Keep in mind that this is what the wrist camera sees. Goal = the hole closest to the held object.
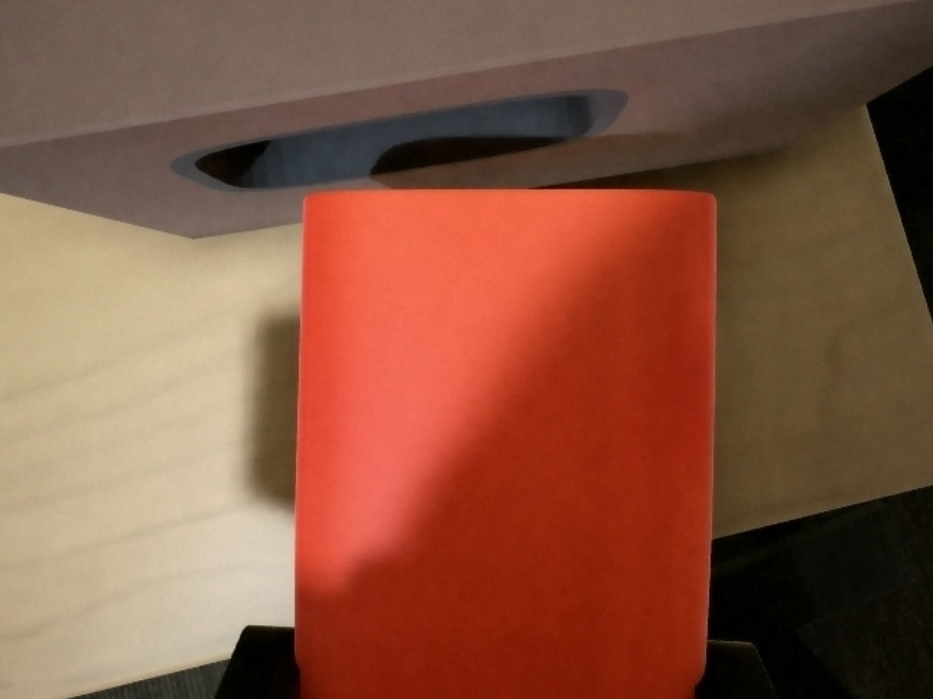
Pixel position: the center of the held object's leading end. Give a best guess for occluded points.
(505, 201)
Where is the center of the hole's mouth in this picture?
(403, 147)
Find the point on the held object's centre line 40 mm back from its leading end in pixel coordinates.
(499, 589)
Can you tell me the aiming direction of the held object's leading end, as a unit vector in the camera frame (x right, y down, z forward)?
[0.02, -1.00, 0.03]
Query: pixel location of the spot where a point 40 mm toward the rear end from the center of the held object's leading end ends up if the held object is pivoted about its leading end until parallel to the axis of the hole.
(561, 587)
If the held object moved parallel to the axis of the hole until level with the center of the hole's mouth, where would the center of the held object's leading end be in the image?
(493, 126)
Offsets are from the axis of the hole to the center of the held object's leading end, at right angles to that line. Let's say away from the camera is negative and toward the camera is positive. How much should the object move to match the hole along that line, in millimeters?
-3.7 mm
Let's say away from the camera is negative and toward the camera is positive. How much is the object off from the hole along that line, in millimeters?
+3.7 mm
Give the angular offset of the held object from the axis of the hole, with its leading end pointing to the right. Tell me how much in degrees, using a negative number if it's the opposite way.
9
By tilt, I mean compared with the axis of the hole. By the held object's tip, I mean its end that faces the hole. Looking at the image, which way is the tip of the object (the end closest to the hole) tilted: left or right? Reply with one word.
right
